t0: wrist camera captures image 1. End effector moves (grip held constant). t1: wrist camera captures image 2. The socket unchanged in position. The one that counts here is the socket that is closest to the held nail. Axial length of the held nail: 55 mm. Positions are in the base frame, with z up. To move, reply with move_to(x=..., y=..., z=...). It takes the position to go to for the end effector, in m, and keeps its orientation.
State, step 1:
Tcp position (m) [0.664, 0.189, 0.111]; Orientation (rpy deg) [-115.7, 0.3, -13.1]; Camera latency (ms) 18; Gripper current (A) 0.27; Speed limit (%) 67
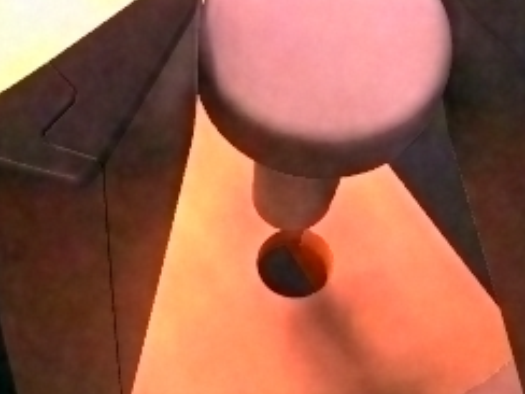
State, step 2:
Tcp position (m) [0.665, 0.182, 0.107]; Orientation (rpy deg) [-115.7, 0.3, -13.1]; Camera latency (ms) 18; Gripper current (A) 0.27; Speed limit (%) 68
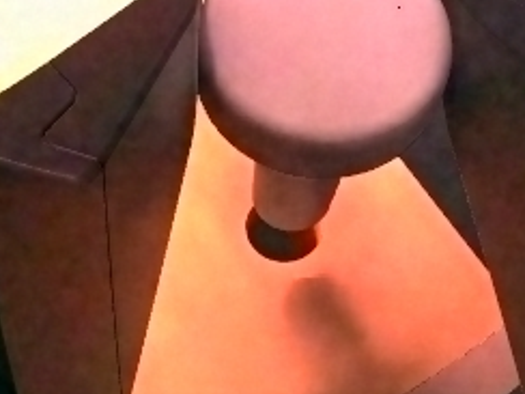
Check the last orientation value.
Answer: [-115.7, 0.3, -13.1]
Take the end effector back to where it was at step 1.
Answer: move_to(x=0.664, y=0.189, z=0.111)
